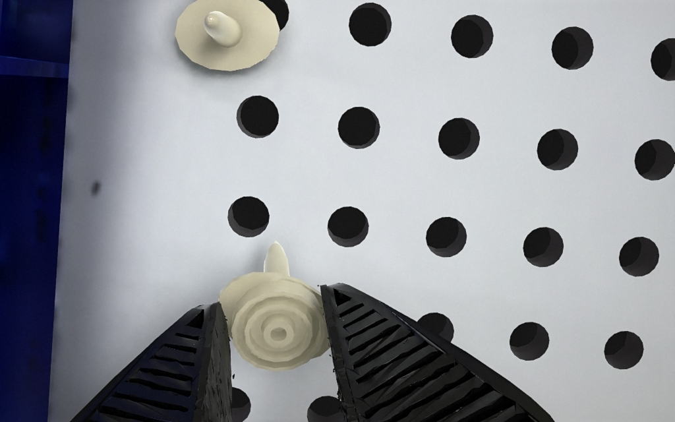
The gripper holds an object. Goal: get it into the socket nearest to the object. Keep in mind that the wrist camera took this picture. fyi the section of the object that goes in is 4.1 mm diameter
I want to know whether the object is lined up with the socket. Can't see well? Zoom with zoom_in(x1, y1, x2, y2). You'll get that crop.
zoom_in(190, 160, 350, 320)
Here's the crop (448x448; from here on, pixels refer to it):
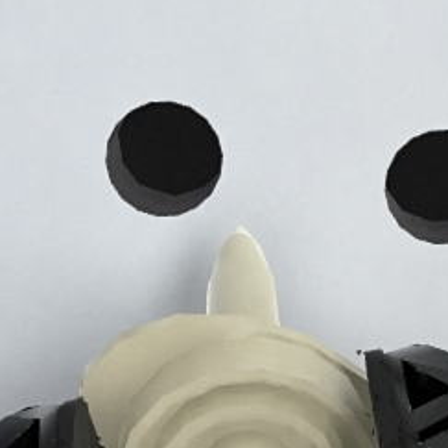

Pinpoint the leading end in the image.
[239, 224]

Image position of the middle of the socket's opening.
[164, 158]

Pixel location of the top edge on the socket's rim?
[163, 100]

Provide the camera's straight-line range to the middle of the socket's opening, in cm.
19.6 cm

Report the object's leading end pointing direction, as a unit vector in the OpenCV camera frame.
[-0.09, -0.40, 0.91]

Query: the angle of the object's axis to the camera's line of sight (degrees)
26.0 deg

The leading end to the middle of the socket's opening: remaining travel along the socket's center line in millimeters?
Hard to tell from nearly end-on: probably 0 to 20 mm. A look from the side would help.

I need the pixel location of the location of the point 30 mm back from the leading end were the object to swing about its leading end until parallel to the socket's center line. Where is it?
[219, 307]

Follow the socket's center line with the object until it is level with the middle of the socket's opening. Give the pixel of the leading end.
[248, 187]

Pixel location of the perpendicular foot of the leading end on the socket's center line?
[147, 192]

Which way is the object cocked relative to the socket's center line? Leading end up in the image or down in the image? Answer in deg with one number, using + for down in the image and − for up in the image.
-15.4

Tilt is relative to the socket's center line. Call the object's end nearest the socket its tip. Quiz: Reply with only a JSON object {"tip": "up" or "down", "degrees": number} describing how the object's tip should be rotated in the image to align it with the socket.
{"tip": "down", "degrees": 15.4}

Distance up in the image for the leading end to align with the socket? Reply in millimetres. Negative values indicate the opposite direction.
2.6

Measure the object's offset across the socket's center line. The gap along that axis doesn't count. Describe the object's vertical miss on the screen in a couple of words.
Too far down

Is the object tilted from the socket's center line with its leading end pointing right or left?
left

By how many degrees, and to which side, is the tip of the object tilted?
3.1° to the left
